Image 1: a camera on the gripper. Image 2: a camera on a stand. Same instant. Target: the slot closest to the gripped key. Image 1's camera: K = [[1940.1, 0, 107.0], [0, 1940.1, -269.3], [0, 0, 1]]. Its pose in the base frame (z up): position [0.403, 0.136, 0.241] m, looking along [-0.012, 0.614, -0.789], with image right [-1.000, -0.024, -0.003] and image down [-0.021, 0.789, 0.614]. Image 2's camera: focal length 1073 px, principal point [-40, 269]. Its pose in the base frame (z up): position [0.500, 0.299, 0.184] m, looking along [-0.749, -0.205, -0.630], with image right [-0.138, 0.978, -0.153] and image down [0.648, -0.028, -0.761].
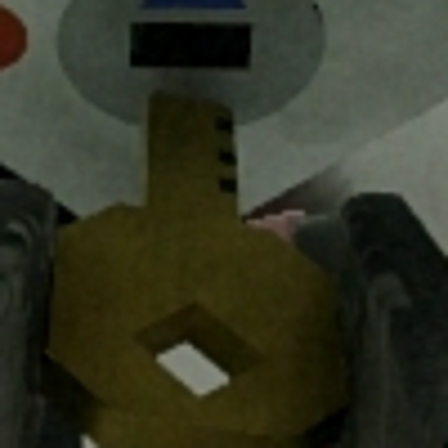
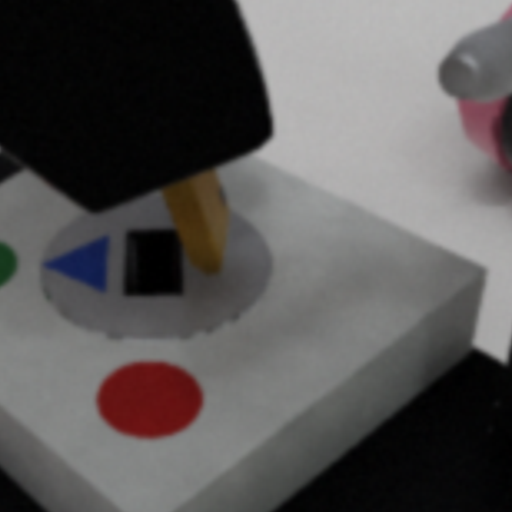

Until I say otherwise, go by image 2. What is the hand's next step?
Tilt the gripped key's tail end 16 degrees to the right, pivoting on its leading end. Twist it 9 degrees anticlockwise, as seen from its tail end. Move the gripped key 0.8 cm to the left. Then guide it straight in.
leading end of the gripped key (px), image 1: [186, 102]
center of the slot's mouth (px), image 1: [190, 46]
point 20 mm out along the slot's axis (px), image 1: [196, 190]
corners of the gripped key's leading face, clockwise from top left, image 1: [150, 84], [228, 98], [222, 120], [145, 107]
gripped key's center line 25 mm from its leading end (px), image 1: [189, 240]
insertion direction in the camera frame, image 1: [0.00, -0.61, 0.79]
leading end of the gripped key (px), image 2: [217, 253]
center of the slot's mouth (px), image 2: [153, 261]
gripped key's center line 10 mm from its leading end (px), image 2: [194, 195]
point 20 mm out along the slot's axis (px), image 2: [146, 133]
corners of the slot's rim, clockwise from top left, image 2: [130, 233], [176, 232], [177, 291], [129, 292]
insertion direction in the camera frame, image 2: [0.15, 0.76, 0.63]
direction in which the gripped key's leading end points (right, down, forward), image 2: [0.41, 0.71, 0.57]
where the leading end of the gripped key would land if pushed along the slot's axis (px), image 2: [217, 260]
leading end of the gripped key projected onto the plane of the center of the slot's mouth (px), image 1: [186, 95]
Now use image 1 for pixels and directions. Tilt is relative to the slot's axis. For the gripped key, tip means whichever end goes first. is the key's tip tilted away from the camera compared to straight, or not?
yes
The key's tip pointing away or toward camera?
away
